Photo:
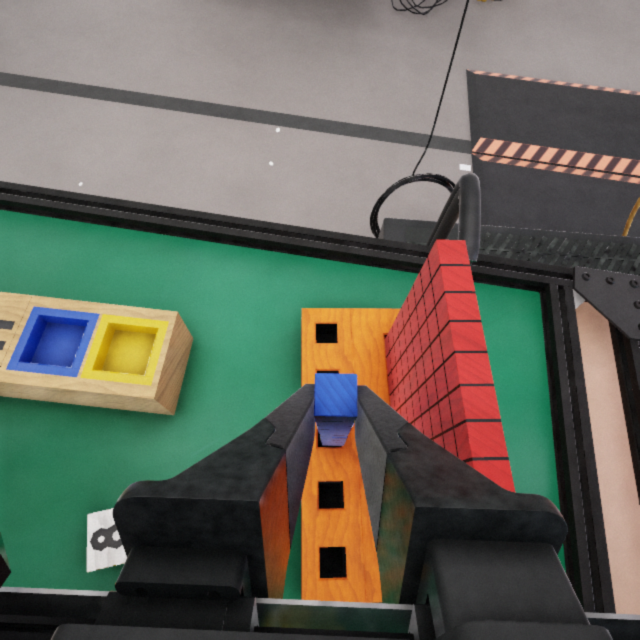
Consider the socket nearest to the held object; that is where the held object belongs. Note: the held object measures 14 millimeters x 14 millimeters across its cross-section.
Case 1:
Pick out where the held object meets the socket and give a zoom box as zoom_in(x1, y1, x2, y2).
zoom_in(300, 370, 400, 470)
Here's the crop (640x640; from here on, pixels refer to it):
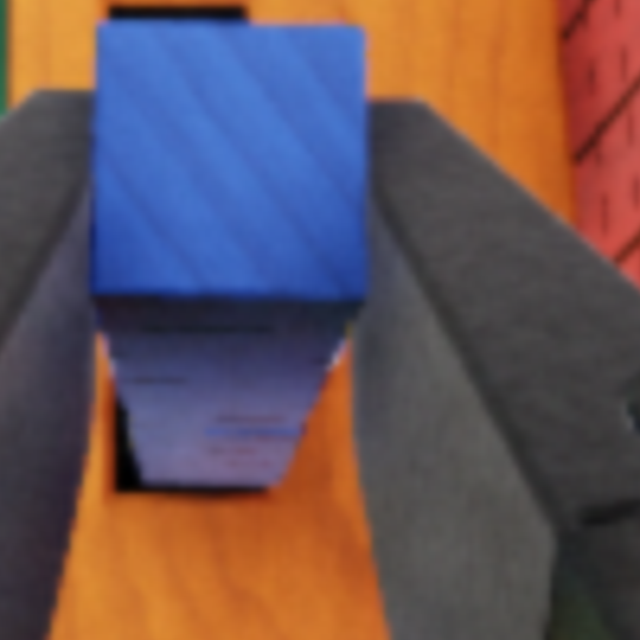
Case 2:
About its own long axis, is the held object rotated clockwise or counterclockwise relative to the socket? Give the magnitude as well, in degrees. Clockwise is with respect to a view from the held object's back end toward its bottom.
2 deg clockwise
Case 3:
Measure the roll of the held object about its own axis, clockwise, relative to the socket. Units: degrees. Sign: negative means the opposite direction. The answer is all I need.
2
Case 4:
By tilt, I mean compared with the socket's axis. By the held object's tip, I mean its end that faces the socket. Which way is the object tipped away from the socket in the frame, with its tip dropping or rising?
rising
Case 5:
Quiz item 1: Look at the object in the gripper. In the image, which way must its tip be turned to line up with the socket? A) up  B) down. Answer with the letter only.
B
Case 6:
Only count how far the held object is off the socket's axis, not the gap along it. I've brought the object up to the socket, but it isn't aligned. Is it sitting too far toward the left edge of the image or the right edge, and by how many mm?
The right edge, 2.1 mm
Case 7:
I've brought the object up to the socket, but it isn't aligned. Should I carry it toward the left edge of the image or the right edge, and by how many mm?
The left edge, 2.1 mm
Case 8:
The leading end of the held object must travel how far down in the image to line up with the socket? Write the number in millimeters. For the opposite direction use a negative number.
-0.3
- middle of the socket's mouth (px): [189, 413]
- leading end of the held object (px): [212, 411]
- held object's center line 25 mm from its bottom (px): [214, 386]
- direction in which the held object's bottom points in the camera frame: [0.02, 0.35, 0.94]
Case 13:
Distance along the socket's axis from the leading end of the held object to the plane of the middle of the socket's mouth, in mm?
Can't tell exactly when looking along the axis: about 0 to 11 mm. A look from the side would settle it.
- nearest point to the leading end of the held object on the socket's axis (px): [191, 407]
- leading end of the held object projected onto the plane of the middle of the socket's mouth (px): [209, 416]
